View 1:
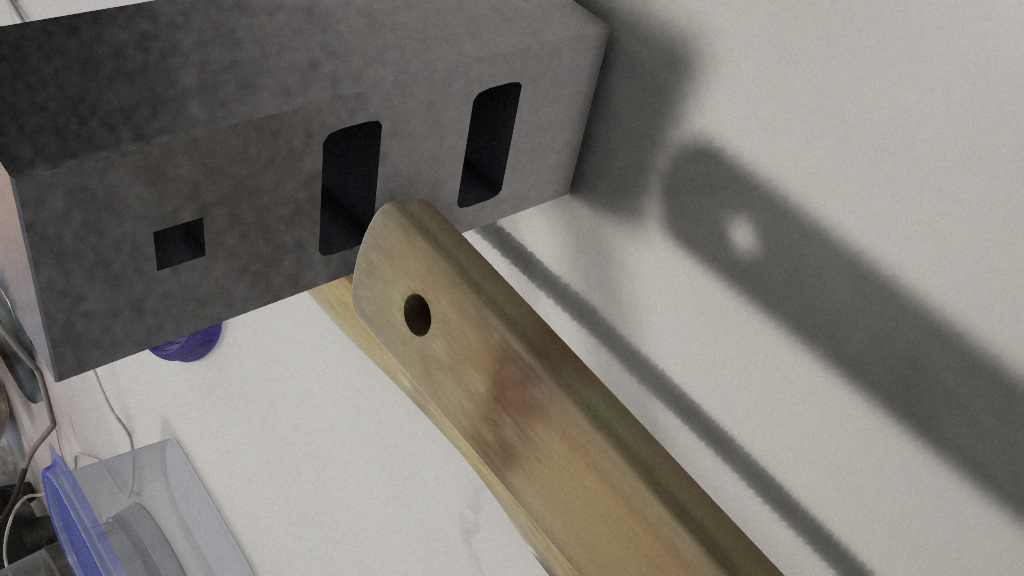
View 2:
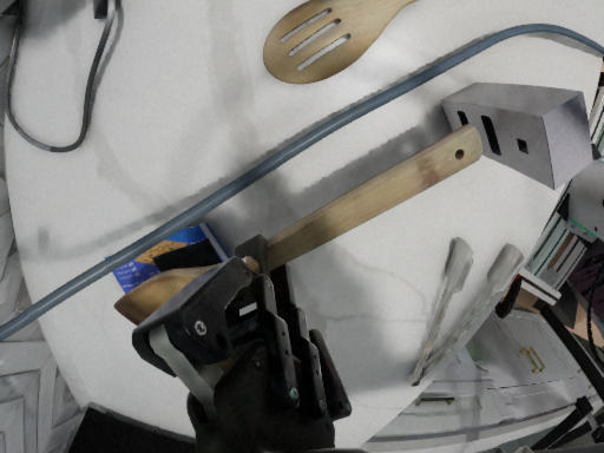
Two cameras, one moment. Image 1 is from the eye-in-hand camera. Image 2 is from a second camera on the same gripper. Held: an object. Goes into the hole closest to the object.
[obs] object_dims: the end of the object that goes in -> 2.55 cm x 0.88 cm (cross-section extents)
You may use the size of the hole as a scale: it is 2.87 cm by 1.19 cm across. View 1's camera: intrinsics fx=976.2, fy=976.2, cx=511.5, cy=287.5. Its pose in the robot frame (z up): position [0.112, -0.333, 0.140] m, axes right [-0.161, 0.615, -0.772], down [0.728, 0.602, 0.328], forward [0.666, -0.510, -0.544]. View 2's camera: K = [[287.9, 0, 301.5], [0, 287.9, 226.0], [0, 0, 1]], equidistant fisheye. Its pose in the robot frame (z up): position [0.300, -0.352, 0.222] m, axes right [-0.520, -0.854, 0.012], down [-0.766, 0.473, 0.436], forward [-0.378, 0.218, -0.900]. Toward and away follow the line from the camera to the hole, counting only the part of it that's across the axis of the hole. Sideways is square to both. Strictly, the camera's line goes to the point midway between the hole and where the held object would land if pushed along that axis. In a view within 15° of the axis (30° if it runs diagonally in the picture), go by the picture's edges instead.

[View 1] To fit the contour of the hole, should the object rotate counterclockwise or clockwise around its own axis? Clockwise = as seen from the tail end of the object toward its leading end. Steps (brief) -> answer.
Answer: Across its leading end, its midline runs from (363,283) to (389,202)
Matched to the hole, that would run from (372,280) to (379,204)
So it's rolled about 13° clockwise
=> Counterclockwise
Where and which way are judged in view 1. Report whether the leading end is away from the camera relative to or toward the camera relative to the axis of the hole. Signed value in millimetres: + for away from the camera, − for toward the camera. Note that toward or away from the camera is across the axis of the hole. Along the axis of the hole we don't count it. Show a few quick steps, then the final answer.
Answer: View 1: leading end at (375,244), hole at (349,191)
View 2: leading end at (478,138), hole at (491,135)
Let g be the gap along the axis, d the offset away from view 1's camera, and s the offset to the right in view 1
s ≈ -3.2 mm
In view 1 it looks 9.9 mm out along the axis: 0.75 g + 0.66 d + 0.01 s = 9.9
In view 2 it looks -2.4 mm across the axis (down is positive): -0.99 d + 0.17 s = -2.4
Solving: g = 11.6 mm, d = 1.9 mm
=> 1.9
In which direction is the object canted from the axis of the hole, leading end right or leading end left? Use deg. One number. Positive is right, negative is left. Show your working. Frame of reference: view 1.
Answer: Leading end at (375,244)
50 mm back along its center line: (551,437)
If it were straight, that would be at (554,434)
The difference has a component of 3.8 px left
At about 6.6 px/mm, that's 3.8 / 6.6 = 0.6 mm
Its tail end leans asin(0.6 / 50) = 1° that way, so its leading end points right
=> 1
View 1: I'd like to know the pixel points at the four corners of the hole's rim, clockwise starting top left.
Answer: (323,133), (383,117), (372,240), (318,259)
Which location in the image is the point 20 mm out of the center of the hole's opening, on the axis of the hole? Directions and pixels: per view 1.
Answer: (411,255)
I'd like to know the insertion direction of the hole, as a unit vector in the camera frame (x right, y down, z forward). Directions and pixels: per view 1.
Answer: [-0.61, -0.60, 0.51]
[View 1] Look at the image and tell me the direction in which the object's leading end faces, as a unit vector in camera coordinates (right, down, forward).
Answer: [-0.61, -0.61, 0.51]
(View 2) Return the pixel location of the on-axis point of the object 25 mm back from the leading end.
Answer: (448,155)
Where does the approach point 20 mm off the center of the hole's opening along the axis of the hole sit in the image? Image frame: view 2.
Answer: (469,148)
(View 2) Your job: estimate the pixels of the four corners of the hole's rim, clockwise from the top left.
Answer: (479,114), (490,116), (501,156), (491,152)
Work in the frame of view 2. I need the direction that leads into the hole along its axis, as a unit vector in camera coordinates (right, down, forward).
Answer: [0.85, -0.47, -0.22]
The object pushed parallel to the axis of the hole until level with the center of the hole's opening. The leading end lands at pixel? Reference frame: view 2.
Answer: (491,131)
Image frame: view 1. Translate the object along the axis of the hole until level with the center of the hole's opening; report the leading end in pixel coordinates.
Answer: (341,207)
